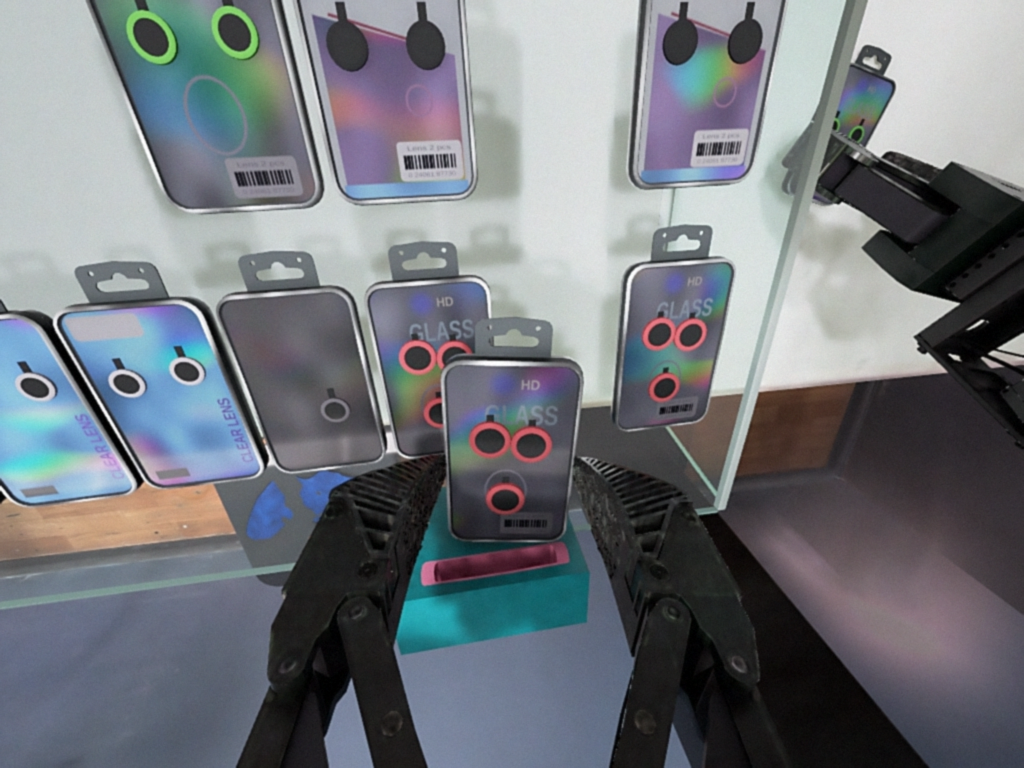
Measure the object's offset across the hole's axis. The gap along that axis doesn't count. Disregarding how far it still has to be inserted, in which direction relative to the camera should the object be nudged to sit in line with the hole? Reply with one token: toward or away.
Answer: toward
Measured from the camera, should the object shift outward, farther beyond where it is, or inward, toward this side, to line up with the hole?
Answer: Inward
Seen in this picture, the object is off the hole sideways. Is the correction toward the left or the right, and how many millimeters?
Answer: Toward the left, 6.2 mm
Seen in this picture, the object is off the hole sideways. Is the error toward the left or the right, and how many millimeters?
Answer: Toward the right, 6.2 mm
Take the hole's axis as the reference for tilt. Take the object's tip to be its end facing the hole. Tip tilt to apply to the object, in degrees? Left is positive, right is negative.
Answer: -5°
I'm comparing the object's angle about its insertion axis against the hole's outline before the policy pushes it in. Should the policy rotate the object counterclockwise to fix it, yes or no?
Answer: Yes.
